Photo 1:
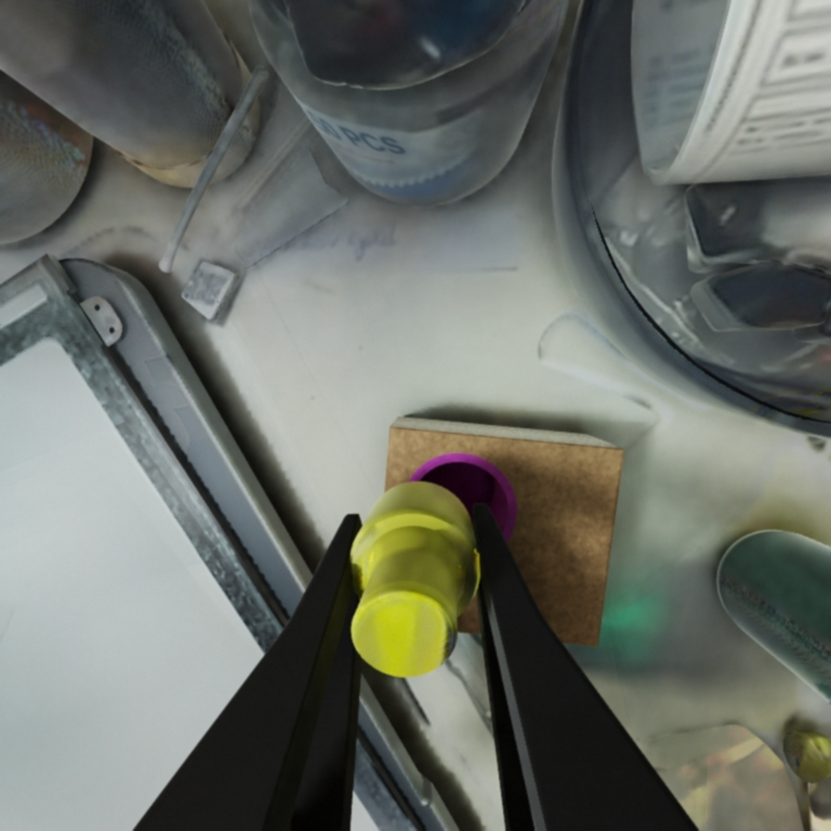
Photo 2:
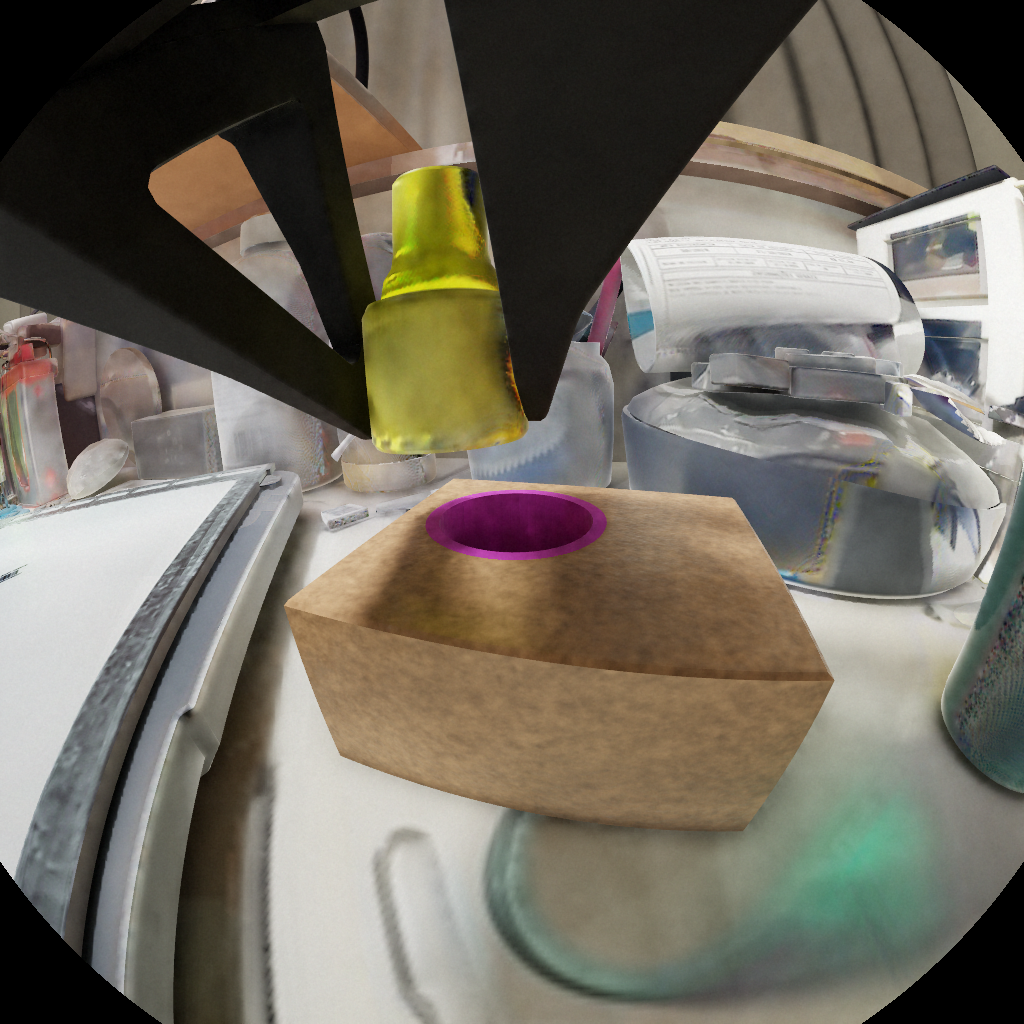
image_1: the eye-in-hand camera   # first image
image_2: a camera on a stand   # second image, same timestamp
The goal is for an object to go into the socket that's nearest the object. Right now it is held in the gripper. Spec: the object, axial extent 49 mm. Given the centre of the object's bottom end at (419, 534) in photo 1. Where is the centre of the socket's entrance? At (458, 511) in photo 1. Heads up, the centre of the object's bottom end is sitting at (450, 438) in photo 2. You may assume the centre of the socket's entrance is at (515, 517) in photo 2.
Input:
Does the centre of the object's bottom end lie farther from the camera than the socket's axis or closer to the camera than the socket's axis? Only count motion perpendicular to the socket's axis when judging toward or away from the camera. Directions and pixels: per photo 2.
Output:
farther
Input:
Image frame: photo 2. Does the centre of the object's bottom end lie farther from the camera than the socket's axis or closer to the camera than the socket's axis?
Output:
farther
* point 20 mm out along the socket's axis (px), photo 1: (463, 534)
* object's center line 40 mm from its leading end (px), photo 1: (407, 610)
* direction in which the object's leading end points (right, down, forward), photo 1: [0.06, -0.08, 0.99]
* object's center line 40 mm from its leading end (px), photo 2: (438, 221)
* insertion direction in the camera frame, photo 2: [0.02, 0.94, 0.35]
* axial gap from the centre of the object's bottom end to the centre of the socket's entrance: 15.3 mm
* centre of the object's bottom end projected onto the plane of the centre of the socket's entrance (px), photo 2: (455, 518)
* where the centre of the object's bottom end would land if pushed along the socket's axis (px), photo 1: (421, 516)
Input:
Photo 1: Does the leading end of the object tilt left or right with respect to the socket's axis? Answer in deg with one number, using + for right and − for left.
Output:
+1
